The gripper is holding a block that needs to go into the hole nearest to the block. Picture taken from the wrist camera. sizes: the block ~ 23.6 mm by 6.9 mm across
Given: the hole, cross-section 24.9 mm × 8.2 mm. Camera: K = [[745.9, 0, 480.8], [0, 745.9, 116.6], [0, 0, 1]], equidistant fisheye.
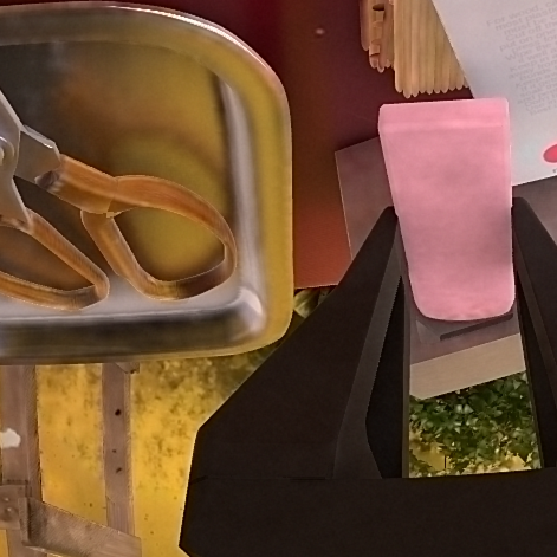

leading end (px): (466, 310)
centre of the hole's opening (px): (464, 317)
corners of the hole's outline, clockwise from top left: (414, 316), (507, 288), (515, 318), (421, 346)
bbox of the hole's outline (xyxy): [414, 288, 515, 346]
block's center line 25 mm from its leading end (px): (459, 250)
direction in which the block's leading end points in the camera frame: [0.05, 0.73, 0.68]
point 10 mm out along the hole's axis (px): (453, 307)
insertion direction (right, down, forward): [0.24, 0.49, 0.84]
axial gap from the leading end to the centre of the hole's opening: 0.0042 m
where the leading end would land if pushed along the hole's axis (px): (471, 315)

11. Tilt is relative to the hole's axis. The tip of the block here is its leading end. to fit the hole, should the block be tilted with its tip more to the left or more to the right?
right

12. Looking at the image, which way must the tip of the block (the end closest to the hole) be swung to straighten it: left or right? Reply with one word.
right

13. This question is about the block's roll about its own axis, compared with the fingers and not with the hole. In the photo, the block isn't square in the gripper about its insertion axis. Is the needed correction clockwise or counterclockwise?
Counterclockwise

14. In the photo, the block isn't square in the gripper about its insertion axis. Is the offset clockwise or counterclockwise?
Clockwise

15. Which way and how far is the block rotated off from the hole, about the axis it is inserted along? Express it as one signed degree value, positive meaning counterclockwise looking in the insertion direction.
-9°

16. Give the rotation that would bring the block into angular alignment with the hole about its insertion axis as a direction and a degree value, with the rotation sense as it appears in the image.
anticlockwise 9 deg

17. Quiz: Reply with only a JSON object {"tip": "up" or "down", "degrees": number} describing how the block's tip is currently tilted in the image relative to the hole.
{"tip": "down", "degrees": 17}
